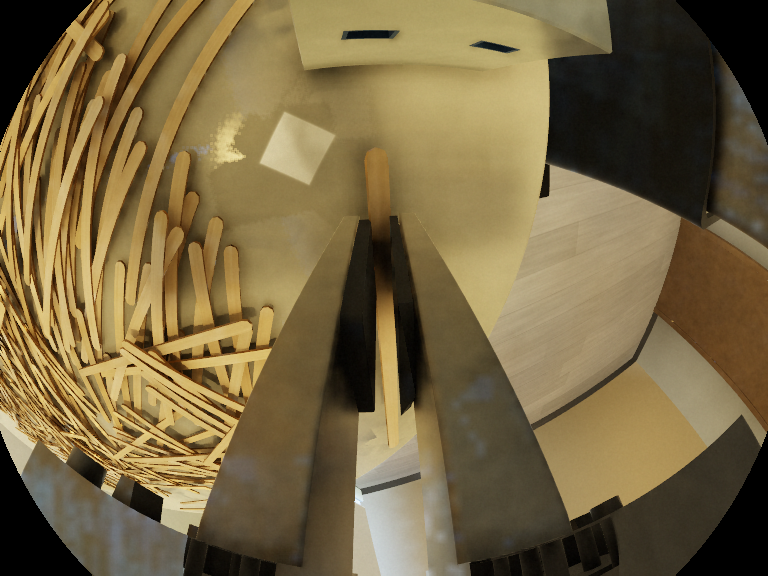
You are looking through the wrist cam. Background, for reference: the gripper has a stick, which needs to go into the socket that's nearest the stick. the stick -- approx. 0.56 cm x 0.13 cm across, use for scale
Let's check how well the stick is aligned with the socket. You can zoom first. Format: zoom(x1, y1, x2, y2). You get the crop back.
zoom(200, 0, 530, 330)
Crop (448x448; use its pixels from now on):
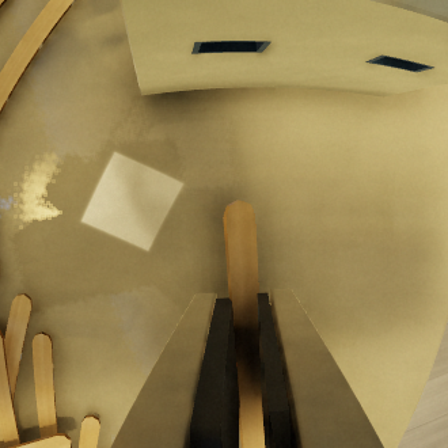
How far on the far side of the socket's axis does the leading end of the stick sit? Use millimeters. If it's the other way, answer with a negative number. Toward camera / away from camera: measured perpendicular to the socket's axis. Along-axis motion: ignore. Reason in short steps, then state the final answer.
Leading end at (238, 200), socket at (230, 46)
Gap along the axis ≈ 26.9 mm
Pushed straight in, it lands at (228, 53)
Its miss has a component of 6.6 px further from the camera
Scale that way ≈ 1.72 px/mm
Offset = 6.6 / 1.72 = 3.8 mm
Final answer: 3.8
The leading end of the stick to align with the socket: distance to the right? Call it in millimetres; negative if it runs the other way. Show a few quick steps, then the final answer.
Leading end at (238, 200), socket at (230, 46)
Gap along the axis ≈ 26.9 mm
Pushed straight in, it lands at (228, 53)
Its miss has a component of 2.9 px to the left
Scale that way ≈ 6.28 px/mm
Offset = 2.9 / 6.28 = 0.5 mm
Final answer: 0.5
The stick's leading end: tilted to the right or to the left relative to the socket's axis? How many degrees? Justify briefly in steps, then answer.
Leading end at (238, 200)
50 mm back along its center line: (252, 433)
If it were straight, that would be at (254, 431)
The difference has a component of 2.1 px to the left
At about 4.39 px/mm, that's 2.1 / 4.39 = 0.5 mm
Its back end leans asin(0.5 / 50) = 1° that way, so its leading end points to the right
Final answer: Right, 1 deg
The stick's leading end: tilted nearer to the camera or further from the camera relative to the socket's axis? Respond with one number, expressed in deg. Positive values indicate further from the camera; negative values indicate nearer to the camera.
1
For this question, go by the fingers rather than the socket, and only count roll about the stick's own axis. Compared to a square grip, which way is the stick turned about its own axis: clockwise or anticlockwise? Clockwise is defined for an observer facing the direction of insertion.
Clockwise
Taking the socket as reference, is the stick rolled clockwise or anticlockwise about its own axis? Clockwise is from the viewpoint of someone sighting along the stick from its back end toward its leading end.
Clockwise
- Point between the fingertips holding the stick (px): (246, 348)
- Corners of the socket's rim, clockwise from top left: (201, 42), (264, 42), (256, 51), (198, 52)
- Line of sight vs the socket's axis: 71 deg
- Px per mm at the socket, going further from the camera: 1.8
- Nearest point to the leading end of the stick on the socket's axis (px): (241, 201)
